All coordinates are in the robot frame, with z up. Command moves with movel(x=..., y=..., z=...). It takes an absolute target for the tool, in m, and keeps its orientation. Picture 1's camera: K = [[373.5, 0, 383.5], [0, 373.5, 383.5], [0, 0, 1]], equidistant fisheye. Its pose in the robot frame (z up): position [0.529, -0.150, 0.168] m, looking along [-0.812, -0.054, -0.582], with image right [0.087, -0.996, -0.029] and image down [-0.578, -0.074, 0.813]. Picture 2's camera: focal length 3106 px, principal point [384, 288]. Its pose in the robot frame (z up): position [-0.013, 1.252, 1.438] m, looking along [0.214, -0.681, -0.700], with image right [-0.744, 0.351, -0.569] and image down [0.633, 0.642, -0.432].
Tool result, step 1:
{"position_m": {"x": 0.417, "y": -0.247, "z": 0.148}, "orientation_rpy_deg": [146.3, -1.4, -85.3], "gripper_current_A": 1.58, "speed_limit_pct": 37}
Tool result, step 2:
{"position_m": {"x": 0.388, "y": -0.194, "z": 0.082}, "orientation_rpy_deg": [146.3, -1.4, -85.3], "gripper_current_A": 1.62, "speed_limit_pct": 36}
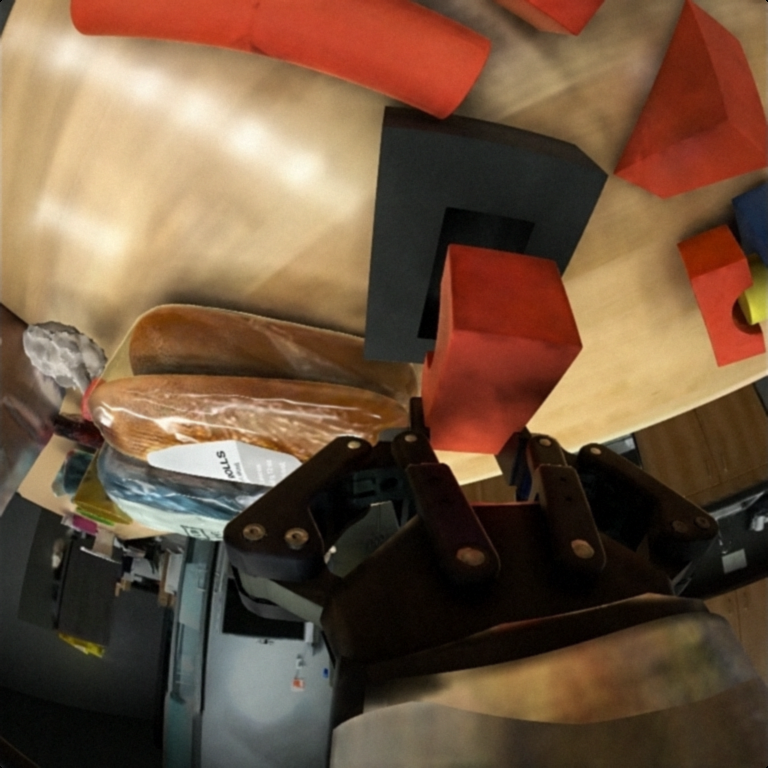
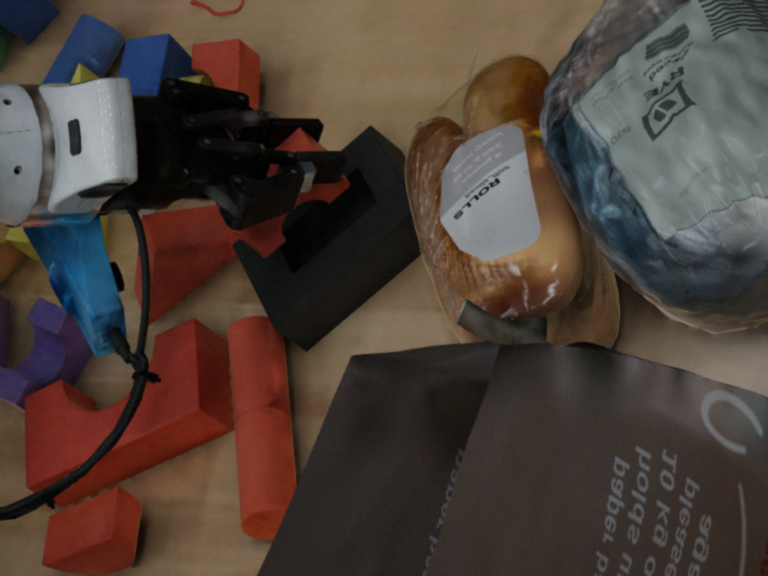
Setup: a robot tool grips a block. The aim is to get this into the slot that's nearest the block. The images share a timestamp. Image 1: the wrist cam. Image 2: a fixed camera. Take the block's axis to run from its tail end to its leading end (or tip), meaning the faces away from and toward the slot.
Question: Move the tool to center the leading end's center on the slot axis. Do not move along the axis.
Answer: movel(x=0.385, y=-0.195, z=0.082)
